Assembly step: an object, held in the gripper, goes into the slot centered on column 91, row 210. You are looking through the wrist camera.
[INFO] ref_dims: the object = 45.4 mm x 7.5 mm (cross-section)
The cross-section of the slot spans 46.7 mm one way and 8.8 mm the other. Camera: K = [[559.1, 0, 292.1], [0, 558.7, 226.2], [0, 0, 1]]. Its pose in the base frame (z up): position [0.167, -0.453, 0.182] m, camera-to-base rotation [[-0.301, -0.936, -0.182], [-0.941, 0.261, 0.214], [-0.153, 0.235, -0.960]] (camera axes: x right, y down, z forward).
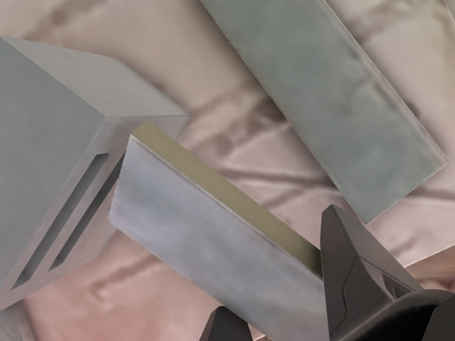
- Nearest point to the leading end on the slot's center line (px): [104, 219]
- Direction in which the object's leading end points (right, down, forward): [-0.80, -0.59, -0.04]
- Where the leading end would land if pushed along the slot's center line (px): [109, 163]
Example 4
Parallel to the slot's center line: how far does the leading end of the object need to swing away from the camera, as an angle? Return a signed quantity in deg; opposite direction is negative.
0.7
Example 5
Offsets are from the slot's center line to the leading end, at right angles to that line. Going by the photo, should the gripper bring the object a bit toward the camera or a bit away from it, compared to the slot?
A bit away from the camera, 15.9 mm.
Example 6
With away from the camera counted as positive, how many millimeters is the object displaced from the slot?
-15.9 mm
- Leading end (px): [123, 174]
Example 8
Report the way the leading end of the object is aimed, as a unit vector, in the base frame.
[0.80, 0.59, 0.02]
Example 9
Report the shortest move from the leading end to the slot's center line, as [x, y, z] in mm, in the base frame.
[-11.3, 15.6, -8.6]
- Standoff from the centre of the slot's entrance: 4.7 mm
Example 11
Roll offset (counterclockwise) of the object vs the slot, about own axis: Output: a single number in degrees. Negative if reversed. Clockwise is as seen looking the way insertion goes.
39.5
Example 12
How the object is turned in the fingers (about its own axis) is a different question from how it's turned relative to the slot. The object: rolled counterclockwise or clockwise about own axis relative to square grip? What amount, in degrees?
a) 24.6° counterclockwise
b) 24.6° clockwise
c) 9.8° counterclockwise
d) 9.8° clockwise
a
